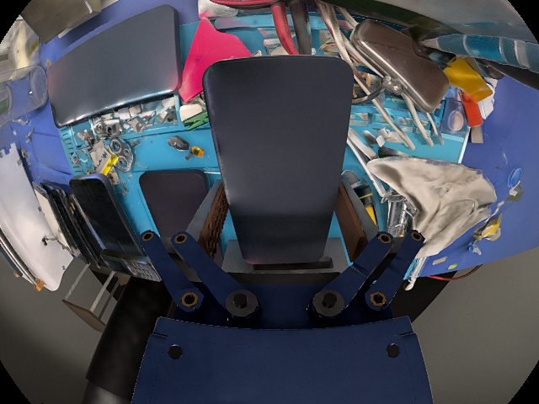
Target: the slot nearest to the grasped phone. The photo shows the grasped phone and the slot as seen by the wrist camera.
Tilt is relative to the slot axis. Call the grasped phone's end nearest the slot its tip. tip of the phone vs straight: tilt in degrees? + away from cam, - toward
+9.1°
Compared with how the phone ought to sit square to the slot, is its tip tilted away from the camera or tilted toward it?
Away from the camera
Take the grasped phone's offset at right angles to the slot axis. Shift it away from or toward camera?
Toward
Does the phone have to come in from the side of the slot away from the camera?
Yes
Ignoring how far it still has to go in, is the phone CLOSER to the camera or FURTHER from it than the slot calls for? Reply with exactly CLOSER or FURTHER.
FURTHER
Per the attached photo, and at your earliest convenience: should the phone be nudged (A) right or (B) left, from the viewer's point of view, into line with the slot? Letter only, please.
A
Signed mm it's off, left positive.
8.8 mm
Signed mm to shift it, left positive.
-8.8 mm
